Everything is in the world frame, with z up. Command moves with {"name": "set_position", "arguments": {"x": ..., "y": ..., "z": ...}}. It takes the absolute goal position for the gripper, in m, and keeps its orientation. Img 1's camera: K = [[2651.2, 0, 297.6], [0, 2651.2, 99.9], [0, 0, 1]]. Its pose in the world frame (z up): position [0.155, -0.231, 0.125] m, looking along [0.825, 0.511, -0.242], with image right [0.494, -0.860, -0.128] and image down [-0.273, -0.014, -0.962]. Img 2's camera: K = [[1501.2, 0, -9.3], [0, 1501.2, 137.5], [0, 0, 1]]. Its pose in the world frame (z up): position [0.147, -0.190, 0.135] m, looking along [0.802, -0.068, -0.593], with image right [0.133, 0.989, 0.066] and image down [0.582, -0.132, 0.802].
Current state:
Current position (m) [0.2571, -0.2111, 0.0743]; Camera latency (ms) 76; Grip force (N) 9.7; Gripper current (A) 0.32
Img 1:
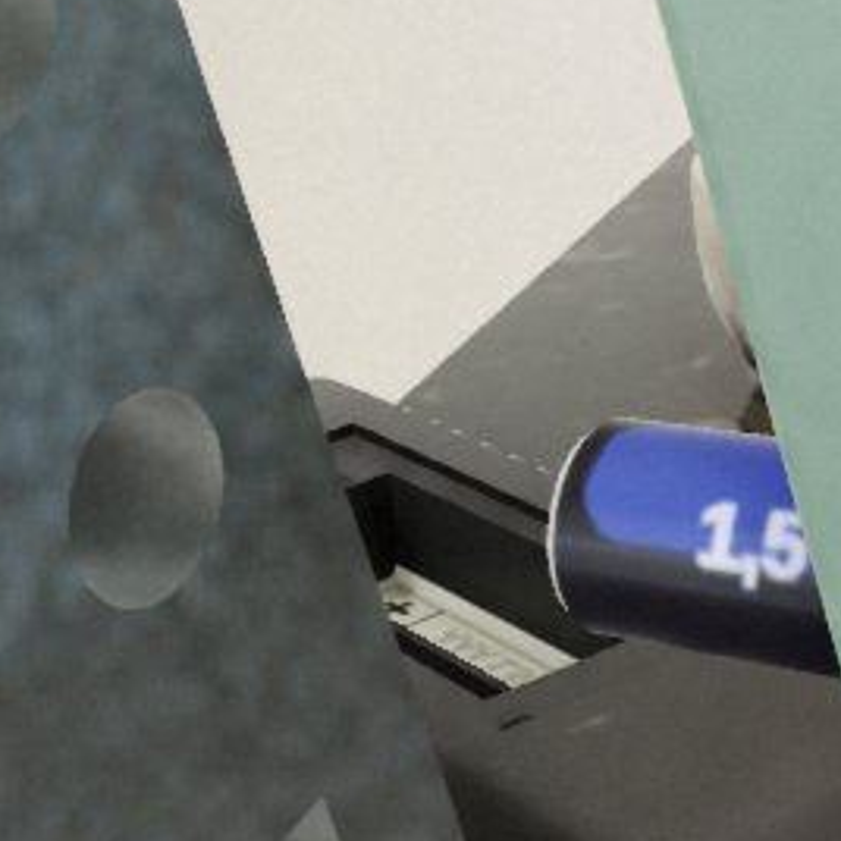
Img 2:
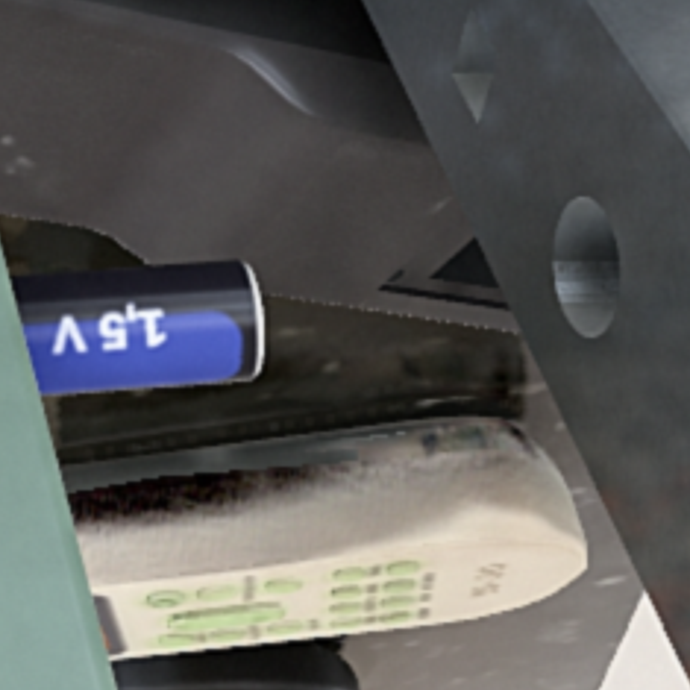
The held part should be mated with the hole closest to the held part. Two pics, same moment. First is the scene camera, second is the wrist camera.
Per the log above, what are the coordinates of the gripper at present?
[0.2571, -0.2111, 0.0743]
